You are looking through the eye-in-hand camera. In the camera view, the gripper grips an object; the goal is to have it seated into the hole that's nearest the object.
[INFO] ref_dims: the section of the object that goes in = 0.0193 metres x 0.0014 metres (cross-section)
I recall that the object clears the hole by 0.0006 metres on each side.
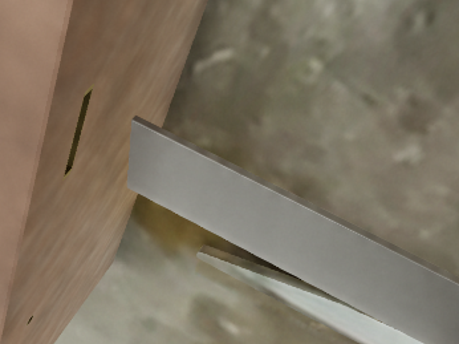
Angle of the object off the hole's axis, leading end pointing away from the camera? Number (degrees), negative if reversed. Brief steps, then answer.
If it were straight, the object would be seen about 79° from end-on
It's seen about 72° from end-on
Its back end leans 79 - 72 = 7° closer to the camera, so its leading end points farther from the camera
=> +7
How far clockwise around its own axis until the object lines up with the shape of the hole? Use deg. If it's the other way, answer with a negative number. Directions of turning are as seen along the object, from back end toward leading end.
+6
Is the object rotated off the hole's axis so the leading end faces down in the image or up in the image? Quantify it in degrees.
2° down
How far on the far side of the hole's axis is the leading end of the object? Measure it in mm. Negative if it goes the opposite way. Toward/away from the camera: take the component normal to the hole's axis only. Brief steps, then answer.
Leading end at [129, 151], hole at [77, 134]
Gap along the axis ≈ 8.1 mm
Pushed straight in, it lands at [90, 129]
Its miss has a component of 8.1 px farther from the camera
Scale that way ≈ 1.48 px/mm
Offset = 8.1 / 1.48 = 5.5 mm
=> +5.5
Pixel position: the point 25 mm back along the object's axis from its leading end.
[255, 218]
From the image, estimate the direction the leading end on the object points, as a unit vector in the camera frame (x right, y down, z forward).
[-0.88, -0.43, 0.20]
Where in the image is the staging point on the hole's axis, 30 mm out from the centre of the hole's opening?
[231, 223]
